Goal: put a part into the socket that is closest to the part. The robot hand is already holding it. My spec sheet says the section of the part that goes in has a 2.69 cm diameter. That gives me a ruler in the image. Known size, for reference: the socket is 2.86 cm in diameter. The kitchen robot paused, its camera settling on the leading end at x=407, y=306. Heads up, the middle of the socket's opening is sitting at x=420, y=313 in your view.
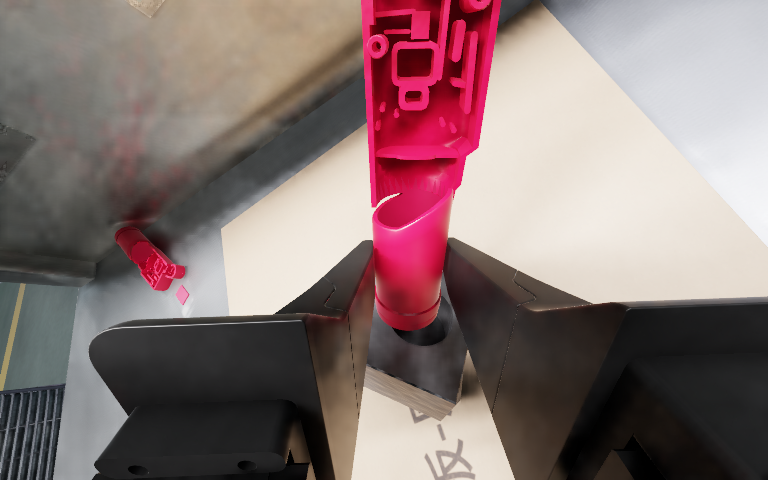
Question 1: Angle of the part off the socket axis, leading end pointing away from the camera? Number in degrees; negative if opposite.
-11.5

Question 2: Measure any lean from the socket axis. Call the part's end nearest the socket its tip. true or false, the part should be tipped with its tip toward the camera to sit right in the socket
false

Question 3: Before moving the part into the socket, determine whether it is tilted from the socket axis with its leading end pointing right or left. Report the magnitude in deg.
right, 6.3°

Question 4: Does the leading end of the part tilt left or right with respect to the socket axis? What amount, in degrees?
right, 6.3°
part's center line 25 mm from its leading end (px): x=408, y=260
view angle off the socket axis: 28.7°
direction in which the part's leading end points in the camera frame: [0.02, 0.81, 0.59]
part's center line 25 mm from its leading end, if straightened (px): x=413, y=271
